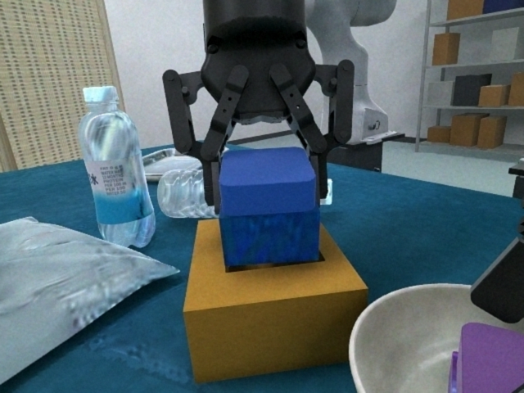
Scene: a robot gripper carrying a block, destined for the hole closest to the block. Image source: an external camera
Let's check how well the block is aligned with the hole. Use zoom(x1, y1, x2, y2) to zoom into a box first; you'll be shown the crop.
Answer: zoom(190, 130, 400, 340)
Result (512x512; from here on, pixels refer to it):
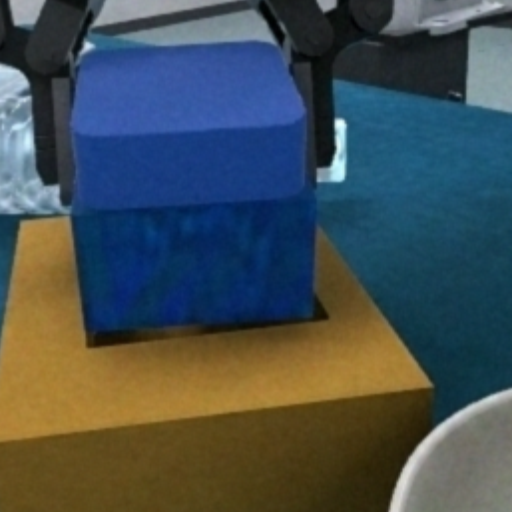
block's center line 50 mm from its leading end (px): [184, 108]
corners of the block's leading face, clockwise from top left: [94, 210], [278, 198], [313, 317], [84, 332]
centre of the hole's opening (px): [193, 278]
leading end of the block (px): [192, 257]
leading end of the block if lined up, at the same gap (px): [192, 259]
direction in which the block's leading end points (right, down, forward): [0.05, 0.88, 0.48]
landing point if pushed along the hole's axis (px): [193, 276]
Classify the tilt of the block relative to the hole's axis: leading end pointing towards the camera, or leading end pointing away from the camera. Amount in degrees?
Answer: away, 9 degrees
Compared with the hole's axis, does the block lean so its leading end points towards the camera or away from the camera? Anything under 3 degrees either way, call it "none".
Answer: away
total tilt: 10 degrees
